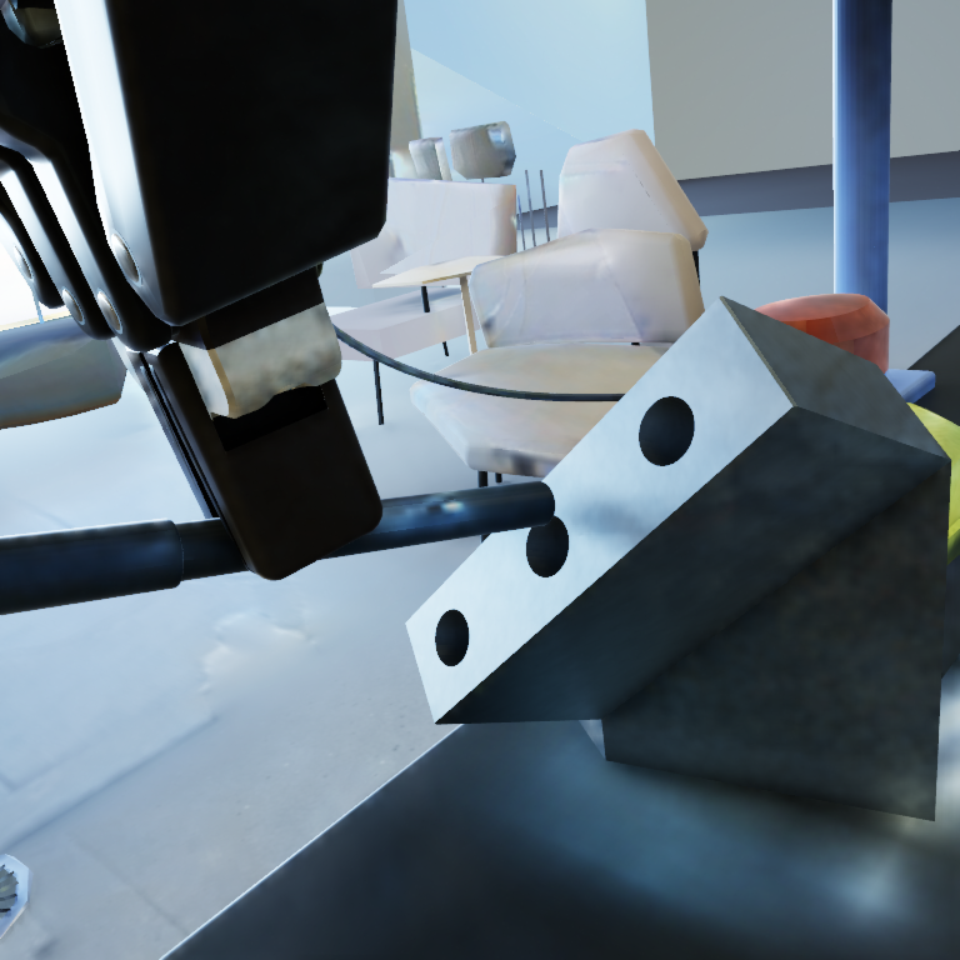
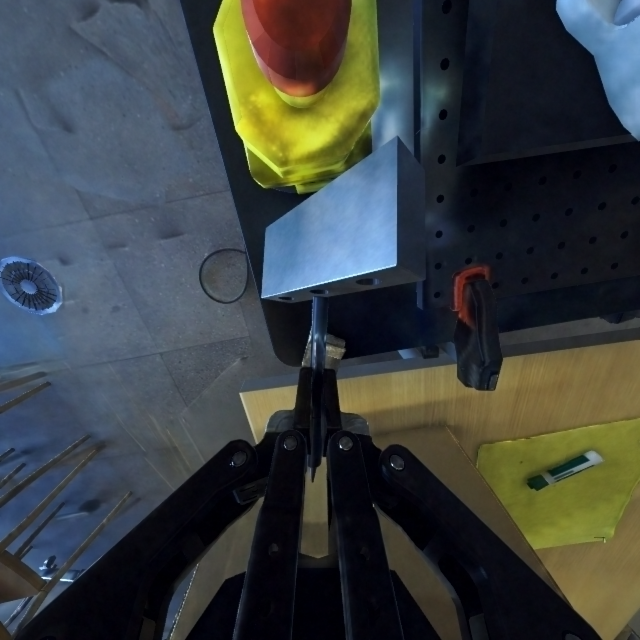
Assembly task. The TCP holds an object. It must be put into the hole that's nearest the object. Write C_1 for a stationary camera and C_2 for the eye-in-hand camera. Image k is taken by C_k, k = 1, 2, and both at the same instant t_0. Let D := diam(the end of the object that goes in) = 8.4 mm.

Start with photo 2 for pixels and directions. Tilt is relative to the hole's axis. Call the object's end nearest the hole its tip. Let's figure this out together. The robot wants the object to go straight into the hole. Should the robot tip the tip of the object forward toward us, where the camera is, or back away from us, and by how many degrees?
Back away from us, 14 degrees.

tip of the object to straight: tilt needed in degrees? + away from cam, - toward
+14°

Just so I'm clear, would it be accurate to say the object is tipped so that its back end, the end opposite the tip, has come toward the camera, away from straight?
No

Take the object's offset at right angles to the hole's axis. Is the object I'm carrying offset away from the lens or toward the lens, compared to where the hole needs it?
It's offset toward the lens.

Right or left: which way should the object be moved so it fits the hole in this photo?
left
